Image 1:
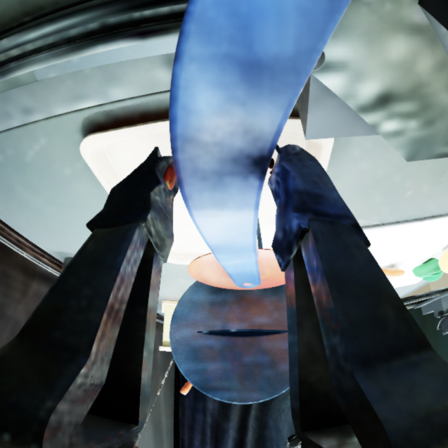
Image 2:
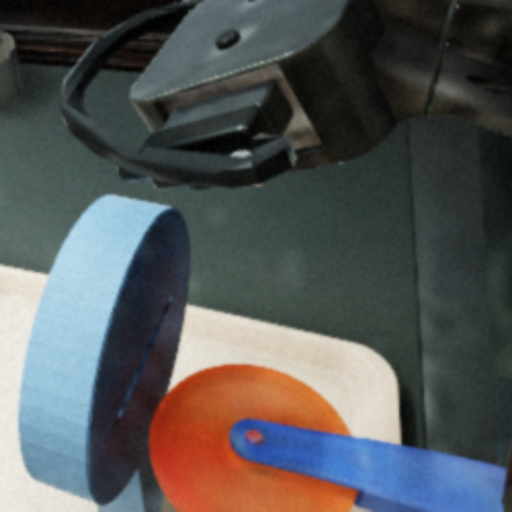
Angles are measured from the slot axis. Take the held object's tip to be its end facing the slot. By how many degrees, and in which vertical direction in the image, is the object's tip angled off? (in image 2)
3° up

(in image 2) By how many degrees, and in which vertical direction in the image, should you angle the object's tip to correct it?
3° down

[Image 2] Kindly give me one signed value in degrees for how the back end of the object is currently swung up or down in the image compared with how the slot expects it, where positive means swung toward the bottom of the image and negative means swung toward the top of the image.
+3°

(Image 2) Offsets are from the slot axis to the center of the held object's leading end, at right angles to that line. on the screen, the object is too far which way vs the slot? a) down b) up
a

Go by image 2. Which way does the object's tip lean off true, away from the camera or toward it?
Toward

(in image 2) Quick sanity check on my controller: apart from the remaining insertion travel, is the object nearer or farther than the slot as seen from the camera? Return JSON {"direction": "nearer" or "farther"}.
{"direction": "farther"}
